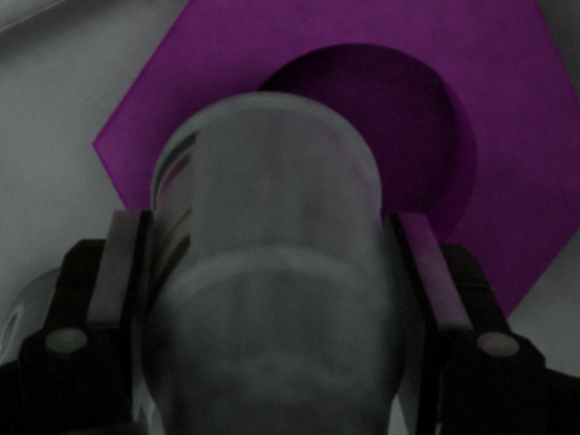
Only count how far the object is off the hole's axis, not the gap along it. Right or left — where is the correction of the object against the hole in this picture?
Right

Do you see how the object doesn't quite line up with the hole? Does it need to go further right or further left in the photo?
It needs to go further right.

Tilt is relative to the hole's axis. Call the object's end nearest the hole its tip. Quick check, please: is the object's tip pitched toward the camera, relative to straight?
Yes

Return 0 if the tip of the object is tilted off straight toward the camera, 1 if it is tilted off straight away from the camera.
0
